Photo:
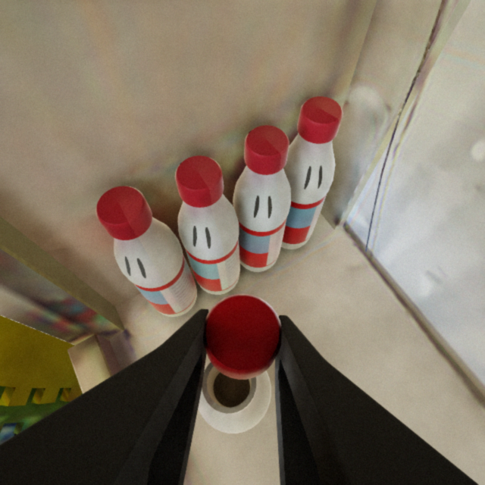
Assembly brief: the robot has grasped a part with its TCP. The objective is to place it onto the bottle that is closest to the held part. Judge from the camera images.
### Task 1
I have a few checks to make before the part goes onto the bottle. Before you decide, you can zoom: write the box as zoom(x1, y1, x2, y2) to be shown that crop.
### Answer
zoom(150, 240, 340, 430)
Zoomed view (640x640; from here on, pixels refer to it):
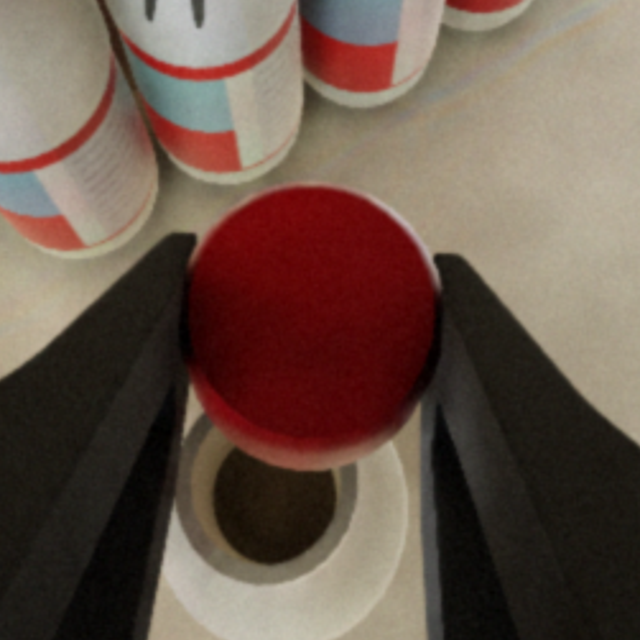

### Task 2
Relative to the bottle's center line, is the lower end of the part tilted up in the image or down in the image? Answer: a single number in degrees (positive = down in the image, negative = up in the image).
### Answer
0

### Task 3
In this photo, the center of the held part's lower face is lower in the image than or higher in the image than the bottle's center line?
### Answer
Higher

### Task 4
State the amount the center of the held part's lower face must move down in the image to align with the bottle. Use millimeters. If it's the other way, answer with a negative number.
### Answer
12

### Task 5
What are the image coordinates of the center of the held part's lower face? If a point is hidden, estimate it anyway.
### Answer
[309, 337]

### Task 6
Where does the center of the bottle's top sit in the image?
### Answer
[266, 481]

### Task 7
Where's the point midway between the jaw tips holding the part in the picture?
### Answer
[311, 290]

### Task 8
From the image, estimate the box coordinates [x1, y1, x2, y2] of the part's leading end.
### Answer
[185, 216, 432, 471]

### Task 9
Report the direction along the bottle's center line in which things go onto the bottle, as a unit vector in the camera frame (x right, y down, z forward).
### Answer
[0.00, 0.45, 0.89]

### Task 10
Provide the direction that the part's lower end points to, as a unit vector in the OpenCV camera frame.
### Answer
[-0.02, 0.45, 0.89]

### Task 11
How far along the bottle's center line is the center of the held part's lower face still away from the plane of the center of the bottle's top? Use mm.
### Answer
Unclear when looking along the axis: probably 18 to 33 mm. A look from the side would help.

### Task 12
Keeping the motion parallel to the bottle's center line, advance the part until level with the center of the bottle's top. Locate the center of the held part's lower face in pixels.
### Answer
[310, 371]

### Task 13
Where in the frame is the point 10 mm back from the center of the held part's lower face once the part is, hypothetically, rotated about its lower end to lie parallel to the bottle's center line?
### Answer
[308, 317]
